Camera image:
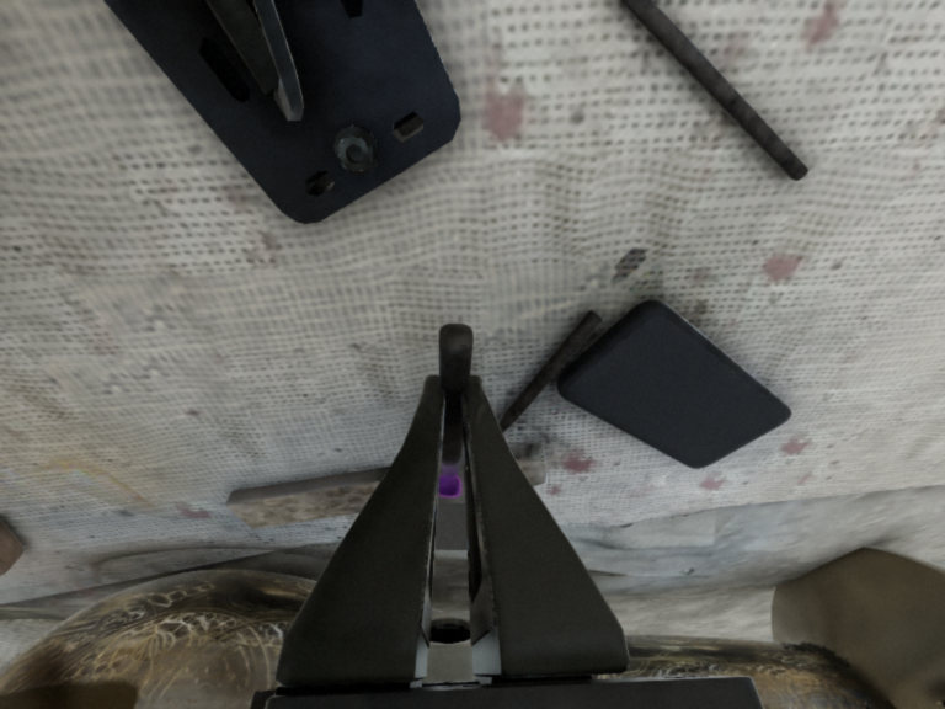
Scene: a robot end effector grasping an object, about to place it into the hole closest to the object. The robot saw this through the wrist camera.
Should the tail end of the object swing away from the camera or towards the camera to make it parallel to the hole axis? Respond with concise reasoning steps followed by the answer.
If it were straight, the object would be seen about 34° from end-on
It's seen about 21° from end-on
Its tail end leans 34 - 21 = 13° towards the camera, so its leading end points away from the camera
=> Away

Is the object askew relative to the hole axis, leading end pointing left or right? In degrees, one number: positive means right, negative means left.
4

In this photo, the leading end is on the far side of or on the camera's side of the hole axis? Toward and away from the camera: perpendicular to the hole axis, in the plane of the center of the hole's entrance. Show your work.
Leading end at (449, 474), hole at (448, 485)
Gap along the axis ≈ 4.8 mm
Pushed straight in, it lands at (448, 480)
Its miss has a component of 5.3 px away from the camera
Scale that way ≈ 1.95 px/mm
Offset = 5.3 / 1.95 = 2.7 mm
=> Far side

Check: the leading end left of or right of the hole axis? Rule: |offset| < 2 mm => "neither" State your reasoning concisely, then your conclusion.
Leading end at (449, 474), hole at (448, 485)
Gap along the axis ≈ 4.8 mm
Pushed straight in, it lands at (448, 480)
Its miss has a component of 1.4 px left
Scale that way ≈ 2.19 px/mm
Offset = 1.4 / 2.19 = 0.6 mm
=> neither

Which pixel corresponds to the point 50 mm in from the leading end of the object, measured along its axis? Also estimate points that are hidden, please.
(452, 419)

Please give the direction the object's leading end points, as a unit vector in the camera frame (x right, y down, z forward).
[-0.06, 0.63, 0.77]

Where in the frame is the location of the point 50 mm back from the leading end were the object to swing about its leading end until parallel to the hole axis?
(467, 396)
